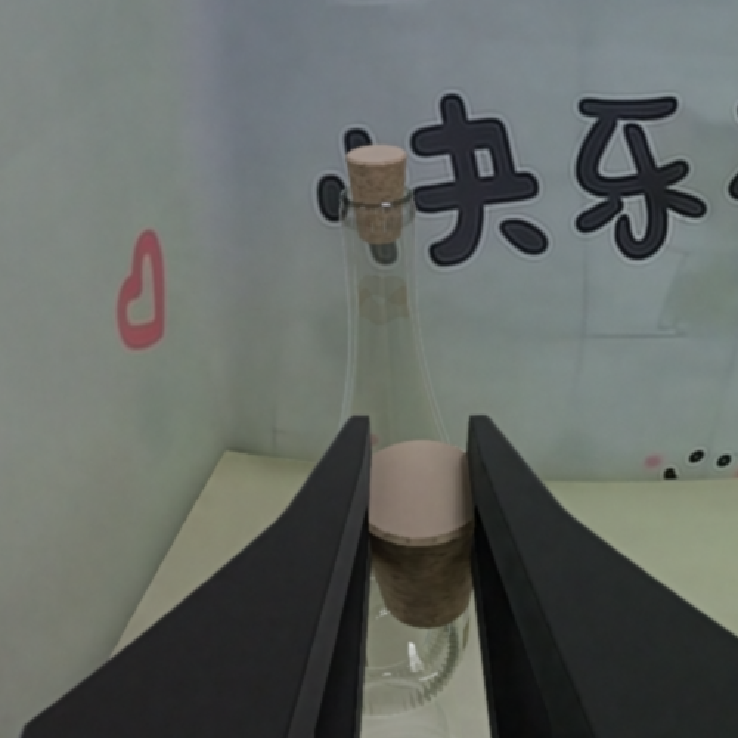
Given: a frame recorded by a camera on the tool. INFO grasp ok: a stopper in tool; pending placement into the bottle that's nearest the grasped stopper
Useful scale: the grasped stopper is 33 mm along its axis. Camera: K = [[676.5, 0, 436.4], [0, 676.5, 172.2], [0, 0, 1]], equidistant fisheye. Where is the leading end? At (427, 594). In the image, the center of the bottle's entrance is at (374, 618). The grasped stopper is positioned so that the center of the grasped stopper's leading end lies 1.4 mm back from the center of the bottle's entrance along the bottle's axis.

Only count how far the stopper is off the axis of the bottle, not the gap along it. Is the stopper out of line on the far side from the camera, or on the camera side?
On the far side from the camera, 3.9 mm.

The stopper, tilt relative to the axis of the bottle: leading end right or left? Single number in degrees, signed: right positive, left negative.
+1

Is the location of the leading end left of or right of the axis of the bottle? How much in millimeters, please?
10.4 mm right

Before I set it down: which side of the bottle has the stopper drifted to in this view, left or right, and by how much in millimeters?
Right, 10.4 millimeters

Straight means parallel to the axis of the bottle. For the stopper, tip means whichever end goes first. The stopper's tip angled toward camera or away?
away

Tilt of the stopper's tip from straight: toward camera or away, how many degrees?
Away, 3°

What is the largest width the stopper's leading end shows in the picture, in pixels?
89

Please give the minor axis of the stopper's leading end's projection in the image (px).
70

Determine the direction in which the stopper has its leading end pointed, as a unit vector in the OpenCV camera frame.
[0.02, 0.92, 0.38]
